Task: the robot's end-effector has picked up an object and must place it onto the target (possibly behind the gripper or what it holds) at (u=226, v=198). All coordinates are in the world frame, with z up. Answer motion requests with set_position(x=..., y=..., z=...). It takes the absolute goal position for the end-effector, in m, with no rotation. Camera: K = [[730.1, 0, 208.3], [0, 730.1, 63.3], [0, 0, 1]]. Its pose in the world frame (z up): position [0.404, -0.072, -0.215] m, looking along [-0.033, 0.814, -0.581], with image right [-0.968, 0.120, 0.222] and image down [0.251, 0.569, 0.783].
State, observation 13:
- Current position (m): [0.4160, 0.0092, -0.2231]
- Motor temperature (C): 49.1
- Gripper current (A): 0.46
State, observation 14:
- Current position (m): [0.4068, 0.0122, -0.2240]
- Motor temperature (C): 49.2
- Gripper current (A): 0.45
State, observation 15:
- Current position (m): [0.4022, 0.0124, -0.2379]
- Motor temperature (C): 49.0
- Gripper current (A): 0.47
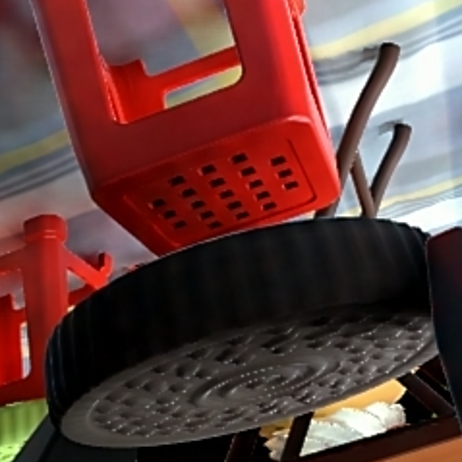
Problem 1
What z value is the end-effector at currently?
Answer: -0.2379 m
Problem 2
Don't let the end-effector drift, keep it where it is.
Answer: set_position(x=0.4022, y=0.0124, z=-0.2379)
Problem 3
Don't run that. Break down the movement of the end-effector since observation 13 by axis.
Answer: [-0.0138, 0.0032, -0.0148]
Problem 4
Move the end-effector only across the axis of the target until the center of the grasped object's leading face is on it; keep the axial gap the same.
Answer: set_position(x=0.4011, y=0.0155, z=-0.2379)
